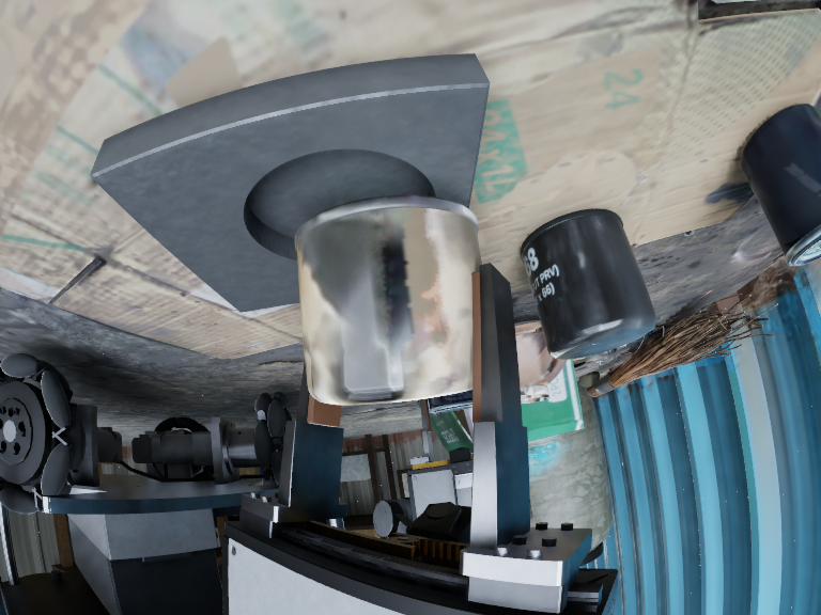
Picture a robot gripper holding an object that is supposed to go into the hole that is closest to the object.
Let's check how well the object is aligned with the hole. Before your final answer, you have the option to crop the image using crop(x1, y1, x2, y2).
crop(140, 0, 620, 480)
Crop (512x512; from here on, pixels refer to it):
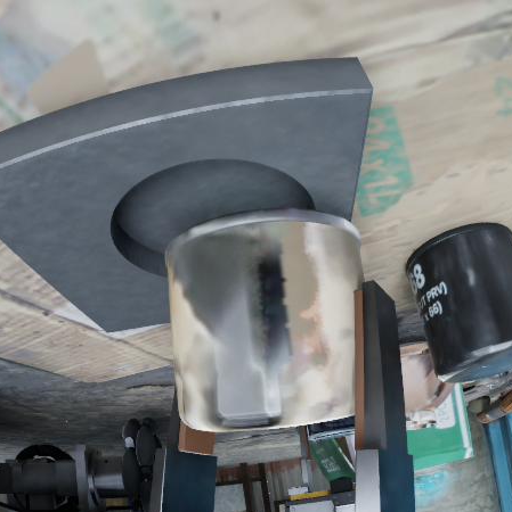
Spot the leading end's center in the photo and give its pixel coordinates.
(262,246)
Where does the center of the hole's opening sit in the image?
(213,232)
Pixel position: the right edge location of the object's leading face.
(355,239)
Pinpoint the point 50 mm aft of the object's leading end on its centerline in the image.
(278,389)
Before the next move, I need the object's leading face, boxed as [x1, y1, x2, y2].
[166, 203, 357, 274]
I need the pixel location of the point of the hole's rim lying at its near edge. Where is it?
(200,160)
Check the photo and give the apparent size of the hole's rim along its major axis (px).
206 px
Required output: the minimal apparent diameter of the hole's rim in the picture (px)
121 px
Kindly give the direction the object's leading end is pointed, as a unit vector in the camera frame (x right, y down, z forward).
[-0.11, -0.98, 0.15]
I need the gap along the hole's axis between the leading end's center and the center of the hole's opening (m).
0.007 m
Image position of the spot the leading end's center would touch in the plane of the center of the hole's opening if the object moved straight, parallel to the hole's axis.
(260,230)
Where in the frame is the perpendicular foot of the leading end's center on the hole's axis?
(215,247)
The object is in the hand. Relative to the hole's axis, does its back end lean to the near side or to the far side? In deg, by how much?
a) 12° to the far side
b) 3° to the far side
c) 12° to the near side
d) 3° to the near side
a
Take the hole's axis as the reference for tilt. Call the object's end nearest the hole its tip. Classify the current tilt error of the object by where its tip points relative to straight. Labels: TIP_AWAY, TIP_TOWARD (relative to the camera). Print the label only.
TIP_TOWARD
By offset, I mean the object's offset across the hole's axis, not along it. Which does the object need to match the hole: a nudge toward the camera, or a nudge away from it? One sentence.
It needs a nudge toward the camera.
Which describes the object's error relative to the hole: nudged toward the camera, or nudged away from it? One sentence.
It's nudged away from the camera.
